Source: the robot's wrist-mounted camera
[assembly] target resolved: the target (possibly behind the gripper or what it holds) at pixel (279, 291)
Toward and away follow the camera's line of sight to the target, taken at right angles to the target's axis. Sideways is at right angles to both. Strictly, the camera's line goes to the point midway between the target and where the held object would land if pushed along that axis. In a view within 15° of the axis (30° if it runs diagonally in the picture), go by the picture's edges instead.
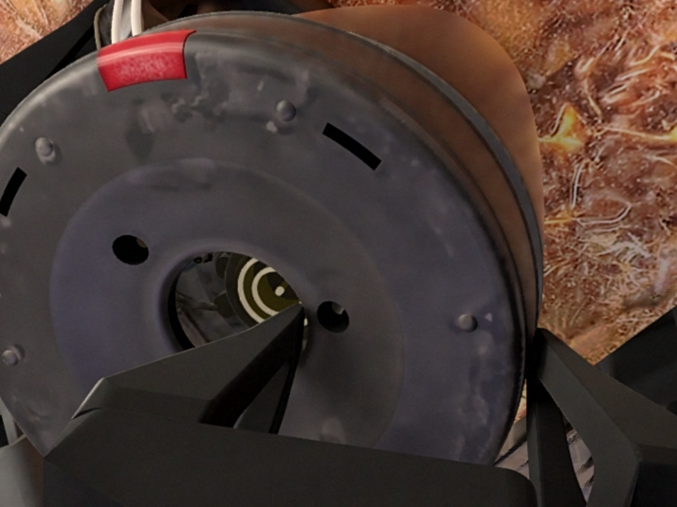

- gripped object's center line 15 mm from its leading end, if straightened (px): [246, 308]
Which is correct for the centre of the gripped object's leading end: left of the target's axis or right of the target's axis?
left
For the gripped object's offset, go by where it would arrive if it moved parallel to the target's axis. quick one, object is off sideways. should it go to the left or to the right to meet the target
to the right
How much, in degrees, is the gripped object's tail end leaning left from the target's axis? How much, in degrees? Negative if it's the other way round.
0
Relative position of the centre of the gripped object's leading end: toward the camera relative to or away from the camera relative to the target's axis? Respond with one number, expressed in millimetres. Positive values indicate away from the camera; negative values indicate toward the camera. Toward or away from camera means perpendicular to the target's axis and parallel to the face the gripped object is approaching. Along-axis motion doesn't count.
-2.6
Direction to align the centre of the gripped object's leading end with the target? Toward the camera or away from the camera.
away
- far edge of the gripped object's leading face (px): [139, 438]
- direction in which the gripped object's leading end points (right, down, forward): [0.17, -0.28, 0.94]
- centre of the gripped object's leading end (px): [268, 282]
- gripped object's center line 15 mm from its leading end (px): [246, 308]
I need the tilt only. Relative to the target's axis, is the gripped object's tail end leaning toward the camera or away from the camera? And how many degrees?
0 degrees
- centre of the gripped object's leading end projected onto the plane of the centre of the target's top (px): [272, 276]
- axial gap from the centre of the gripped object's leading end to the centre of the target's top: 3.3 mm
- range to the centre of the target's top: 22.3 cm
